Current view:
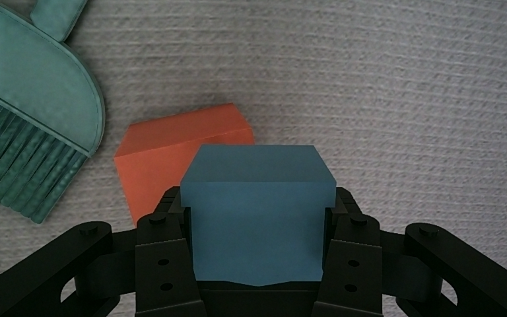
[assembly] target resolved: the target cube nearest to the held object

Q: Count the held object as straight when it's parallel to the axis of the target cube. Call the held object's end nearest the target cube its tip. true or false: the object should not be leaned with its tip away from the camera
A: true
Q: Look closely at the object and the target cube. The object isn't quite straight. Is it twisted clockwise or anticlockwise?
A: clockwise
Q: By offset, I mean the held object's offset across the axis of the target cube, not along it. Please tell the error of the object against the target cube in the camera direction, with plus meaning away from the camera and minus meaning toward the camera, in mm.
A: -7.0 mm
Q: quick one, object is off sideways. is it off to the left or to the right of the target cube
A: to the right
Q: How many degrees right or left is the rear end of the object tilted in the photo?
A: 10.2° left.
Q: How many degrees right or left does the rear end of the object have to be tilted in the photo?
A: 10.2° right.
